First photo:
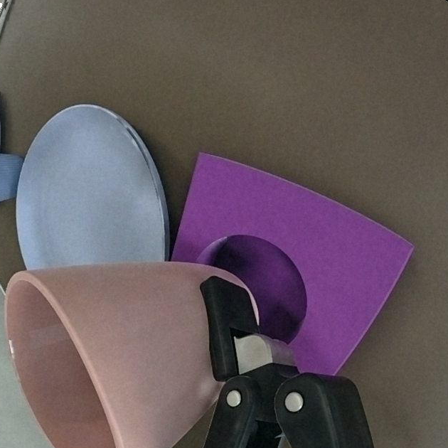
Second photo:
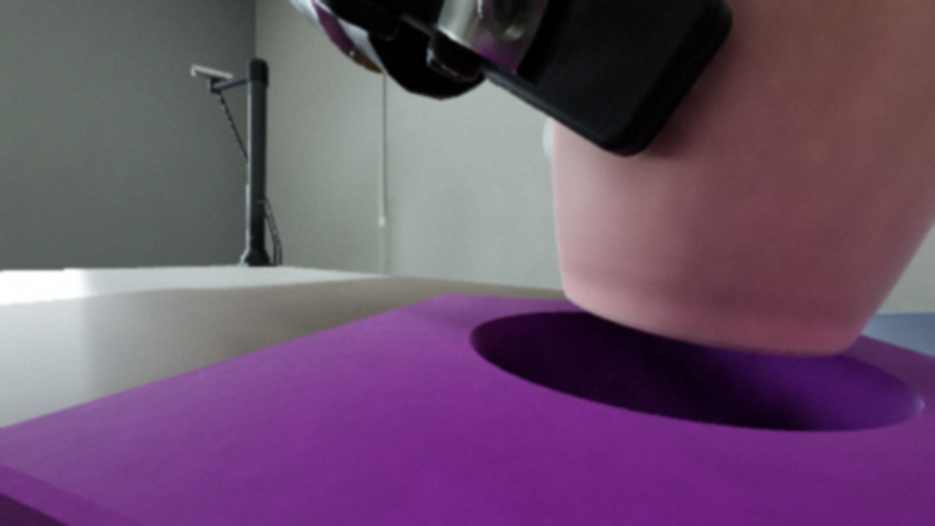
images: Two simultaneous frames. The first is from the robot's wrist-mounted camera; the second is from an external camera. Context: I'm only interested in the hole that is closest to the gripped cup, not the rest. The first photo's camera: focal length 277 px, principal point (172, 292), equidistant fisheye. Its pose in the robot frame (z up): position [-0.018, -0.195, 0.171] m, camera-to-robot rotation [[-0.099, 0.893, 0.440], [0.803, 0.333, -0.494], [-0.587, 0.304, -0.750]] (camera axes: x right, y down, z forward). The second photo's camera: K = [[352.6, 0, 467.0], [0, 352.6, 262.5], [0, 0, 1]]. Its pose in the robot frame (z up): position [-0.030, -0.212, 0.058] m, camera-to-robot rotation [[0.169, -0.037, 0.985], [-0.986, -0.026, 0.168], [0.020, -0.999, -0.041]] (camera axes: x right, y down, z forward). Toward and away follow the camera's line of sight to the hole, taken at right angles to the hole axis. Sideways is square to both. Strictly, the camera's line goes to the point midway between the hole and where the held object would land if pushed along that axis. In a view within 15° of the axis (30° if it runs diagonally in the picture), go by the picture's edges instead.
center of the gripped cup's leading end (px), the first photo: (216, 314)
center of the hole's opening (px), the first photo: (243, 299)
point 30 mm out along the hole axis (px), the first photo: (218, 320)
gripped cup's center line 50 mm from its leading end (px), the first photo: (154, 344)
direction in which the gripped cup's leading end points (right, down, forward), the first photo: [0.65, -0.19, 0.74]
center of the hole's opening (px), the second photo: (641, 342)
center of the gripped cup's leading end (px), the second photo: (680, 312)
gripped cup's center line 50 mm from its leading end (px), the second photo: (723, 85)
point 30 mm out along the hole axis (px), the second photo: (647, 192)
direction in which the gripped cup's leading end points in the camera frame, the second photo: [-0.09, 0.99, 0.14]
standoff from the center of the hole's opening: 4.3 mm
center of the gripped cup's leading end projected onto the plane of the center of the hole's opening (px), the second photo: (680, 330)
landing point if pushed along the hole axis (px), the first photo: (219, 312)

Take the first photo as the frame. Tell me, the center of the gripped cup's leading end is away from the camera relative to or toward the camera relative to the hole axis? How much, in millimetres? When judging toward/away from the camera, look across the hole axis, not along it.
away, 17.9 mm

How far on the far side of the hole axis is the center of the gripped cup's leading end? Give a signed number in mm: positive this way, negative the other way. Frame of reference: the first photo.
+17.9

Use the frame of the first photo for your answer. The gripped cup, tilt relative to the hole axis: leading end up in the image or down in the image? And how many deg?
down, 7°

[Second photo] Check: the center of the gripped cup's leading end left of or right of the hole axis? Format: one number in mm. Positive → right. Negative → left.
+7.2

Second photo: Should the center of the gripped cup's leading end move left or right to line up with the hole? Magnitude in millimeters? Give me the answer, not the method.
left, 7.2 mm
